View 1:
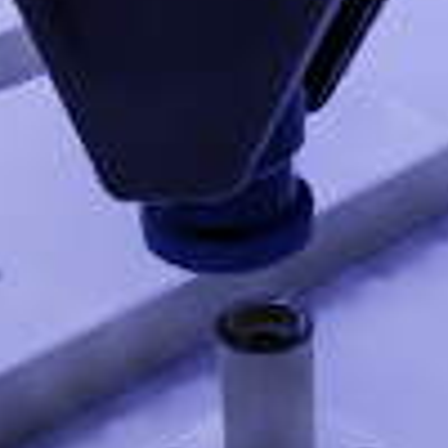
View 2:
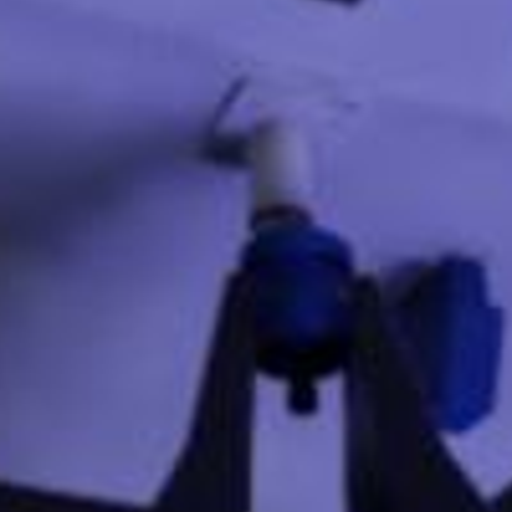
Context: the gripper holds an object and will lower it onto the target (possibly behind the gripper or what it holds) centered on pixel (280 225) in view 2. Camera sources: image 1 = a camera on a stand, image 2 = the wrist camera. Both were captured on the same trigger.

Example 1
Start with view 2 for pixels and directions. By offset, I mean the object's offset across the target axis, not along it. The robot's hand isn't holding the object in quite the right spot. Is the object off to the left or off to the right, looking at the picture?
It's off to the right.
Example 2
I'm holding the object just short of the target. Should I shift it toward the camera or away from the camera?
I should shift it away from the camera.
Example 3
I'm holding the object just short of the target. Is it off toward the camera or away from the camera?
It's off toward the camera.
